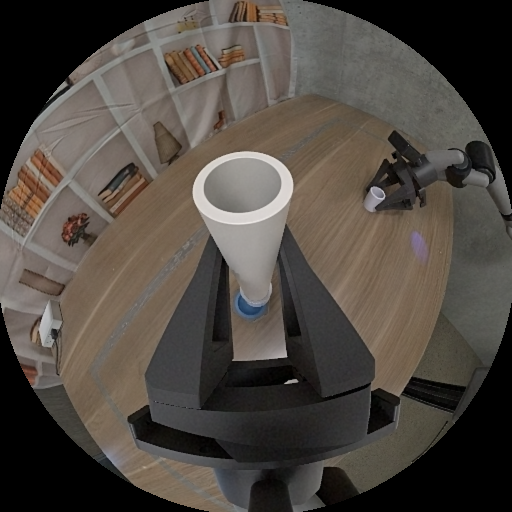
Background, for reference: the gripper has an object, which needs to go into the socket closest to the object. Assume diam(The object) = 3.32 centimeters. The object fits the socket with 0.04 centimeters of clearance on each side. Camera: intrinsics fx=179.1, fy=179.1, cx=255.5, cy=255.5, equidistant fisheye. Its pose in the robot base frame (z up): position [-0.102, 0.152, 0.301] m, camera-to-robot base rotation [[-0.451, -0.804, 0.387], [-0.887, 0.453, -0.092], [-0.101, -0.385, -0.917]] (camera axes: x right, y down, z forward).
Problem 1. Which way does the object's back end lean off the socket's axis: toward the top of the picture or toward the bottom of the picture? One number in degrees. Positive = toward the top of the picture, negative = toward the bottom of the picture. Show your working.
Bottom at (256, 293)
50 mm back along its center line: (255, 286)
If it were straight, that would be at (251, 284)
The difference has a component of 2.0 px toward the bottom of the picture
At about 0.99 px/mm, that's 2.0 / 0.99 = 2.0 mm
Its back end leans asin(2.0 / 50) = 2° that way, so its bottom points toward the top of the picture
=> -2
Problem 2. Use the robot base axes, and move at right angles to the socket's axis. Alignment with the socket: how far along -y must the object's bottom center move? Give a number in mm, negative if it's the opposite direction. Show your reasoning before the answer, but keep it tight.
Move right ≈ -9.3 mm, along [-0.45, -0.89, 0.00]
Move toward the bottom of the picture ≈ 9.0 mm, along [-0.89, 0.45, 0.00]
y: -9.3 × -0.89 + 9.0 × 0.45 = 12.3 mm
=> -12.3
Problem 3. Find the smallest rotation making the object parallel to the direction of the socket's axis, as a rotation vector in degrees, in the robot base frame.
[-3, 4, 0]
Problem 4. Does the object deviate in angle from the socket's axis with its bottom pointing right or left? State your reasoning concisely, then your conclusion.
Bottom at (256, 293)
50 mm back along its center line: (255, 286)
If it were straight, that would be at (251, 284)
The difference has a component of 4.0 px right
At about 1.01 px/mm, that's 4.0 / 1.01 = 4.0 mm
Its back end leans asin(4.0 / 50) = 5° that way, so its bottom points left
=> left
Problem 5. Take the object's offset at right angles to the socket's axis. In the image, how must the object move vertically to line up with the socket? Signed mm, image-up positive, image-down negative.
-9.0 mm
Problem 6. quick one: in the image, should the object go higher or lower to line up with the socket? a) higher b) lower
b
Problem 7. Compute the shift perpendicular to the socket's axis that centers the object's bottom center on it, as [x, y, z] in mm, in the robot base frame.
[-3.7, 12.4, 0.0]
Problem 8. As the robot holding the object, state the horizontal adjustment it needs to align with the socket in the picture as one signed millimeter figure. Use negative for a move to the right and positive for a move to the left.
+9.3 mm
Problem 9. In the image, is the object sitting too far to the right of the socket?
Yes
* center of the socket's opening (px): (250, 302)
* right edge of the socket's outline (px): (263, 302)
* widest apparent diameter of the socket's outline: 26 px
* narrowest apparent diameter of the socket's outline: 25 px
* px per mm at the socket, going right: 0.8
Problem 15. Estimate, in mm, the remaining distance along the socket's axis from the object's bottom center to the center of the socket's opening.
Unclear from nearly end-on: roughly 0 to 19 mm. A side view would settle it.
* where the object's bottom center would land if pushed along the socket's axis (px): (257, 295)
